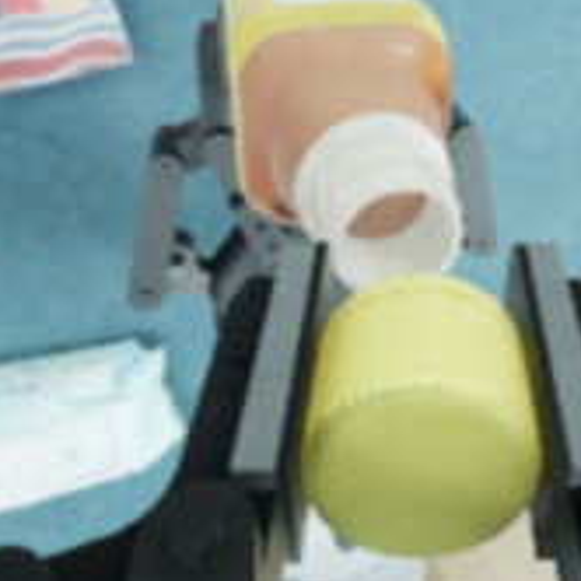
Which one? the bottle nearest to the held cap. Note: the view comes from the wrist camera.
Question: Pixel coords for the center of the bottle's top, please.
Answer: (399, 243)
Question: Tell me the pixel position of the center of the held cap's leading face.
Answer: (420, 354)
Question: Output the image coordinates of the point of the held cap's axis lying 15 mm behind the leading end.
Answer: (421, 437)
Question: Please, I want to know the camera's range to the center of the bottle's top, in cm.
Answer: 12.7 cm
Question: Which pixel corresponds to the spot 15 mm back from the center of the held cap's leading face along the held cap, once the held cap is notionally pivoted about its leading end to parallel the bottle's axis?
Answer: (450, 434)
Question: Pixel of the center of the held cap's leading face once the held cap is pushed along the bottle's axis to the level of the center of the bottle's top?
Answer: (386, 265)
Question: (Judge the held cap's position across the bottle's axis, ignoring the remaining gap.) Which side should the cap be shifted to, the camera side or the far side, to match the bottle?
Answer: The camera side, 3.5 mm.
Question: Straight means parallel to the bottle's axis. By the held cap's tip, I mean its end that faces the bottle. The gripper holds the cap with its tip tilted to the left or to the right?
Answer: The tip is tilted to the right.
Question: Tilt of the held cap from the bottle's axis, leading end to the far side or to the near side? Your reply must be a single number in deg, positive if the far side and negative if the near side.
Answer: +5
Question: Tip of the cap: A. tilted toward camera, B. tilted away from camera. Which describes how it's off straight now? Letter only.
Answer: B
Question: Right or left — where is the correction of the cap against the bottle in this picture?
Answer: Right
